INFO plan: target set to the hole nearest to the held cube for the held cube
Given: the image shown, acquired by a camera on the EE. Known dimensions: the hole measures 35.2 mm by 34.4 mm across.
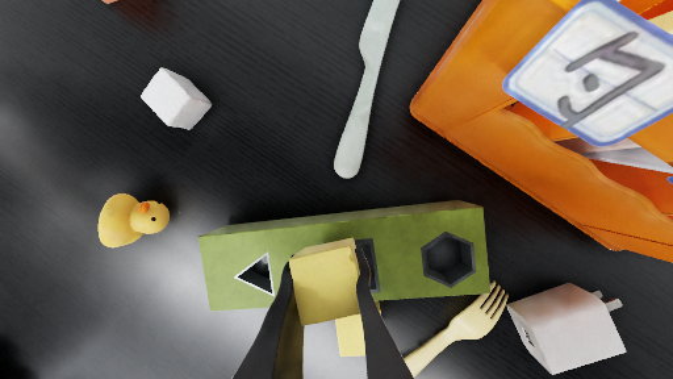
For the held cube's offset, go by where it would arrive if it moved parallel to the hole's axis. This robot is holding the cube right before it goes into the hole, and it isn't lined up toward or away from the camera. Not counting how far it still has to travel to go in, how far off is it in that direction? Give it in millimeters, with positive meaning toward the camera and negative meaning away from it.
+3.8 mm

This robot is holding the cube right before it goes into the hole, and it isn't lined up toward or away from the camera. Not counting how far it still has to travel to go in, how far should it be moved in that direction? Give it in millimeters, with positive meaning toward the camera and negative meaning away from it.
-3.8 mm

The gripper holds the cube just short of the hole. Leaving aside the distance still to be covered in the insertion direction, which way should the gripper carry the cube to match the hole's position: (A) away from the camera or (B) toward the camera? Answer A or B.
A

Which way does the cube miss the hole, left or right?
left

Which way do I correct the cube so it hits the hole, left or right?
right

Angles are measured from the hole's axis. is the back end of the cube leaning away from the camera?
no

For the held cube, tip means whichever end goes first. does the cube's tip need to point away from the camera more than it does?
no

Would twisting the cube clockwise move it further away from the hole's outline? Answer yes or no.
No

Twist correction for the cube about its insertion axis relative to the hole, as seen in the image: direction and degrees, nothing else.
clockwise 6°

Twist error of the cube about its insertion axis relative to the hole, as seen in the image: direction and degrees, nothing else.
counterclockwise 6°
